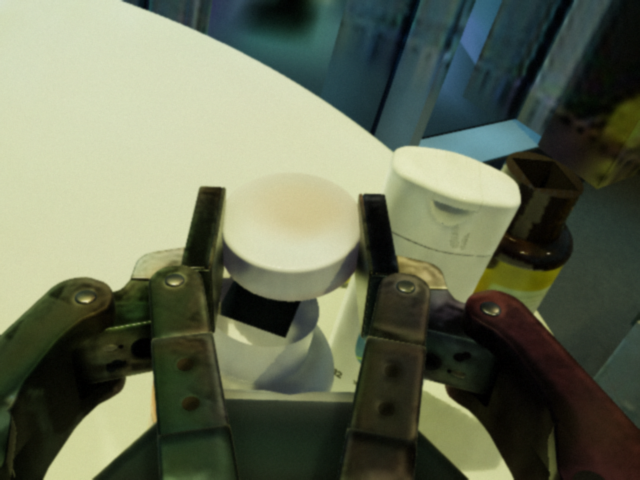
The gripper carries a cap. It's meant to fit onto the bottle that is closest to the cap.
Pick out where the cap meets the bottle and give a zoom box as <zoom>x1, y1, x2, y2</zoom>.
<zoom>150, 190, 390, 430</zoom>
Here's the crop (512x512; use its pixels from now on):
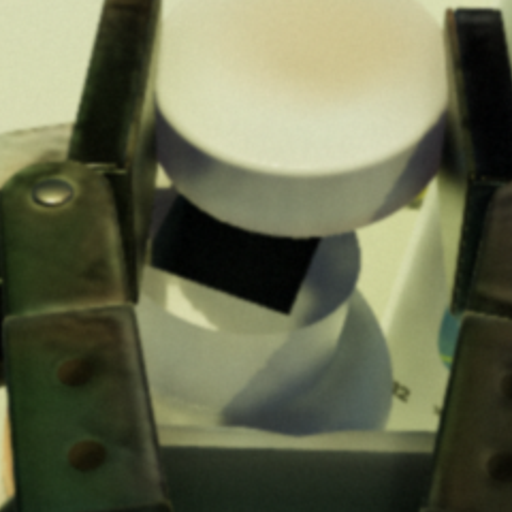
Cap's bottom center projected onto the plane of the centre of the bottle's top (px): (276, 214)
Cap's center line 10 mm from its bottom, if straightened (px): (316, 66)
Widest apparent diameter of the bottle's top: 253 px
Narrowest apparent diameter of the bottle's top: 175 px
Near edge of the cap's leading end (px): (276, 238)

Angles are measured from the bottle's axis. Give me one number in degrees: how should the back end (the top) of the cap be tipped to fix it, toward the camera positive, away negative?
-8°

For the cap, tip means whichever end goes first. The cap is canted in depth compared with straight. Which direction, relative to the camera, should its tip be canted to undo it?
Toward the camera

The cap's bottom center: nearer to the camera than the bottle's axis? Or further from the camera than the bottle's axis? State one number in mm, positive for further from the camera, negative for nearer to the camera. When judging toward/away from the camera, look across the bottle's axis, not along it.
7

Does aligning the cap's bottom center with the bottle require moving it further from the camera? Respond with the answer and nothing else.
No
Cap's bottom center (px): (300, 124)
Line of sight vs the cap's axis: 44 degrees

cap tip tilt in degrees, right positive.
10

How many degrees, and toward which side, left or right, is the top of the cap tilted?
10 degrees, left
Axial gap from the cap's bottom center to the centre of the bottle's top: 17 mm
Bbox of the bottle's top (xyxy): [111, 154, 361, 335]
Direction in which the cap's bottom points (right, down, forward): [-0.04, 0.70, 0.71]
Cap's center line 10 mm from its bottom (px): (302, 70)
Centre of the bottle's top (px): (238, 238)
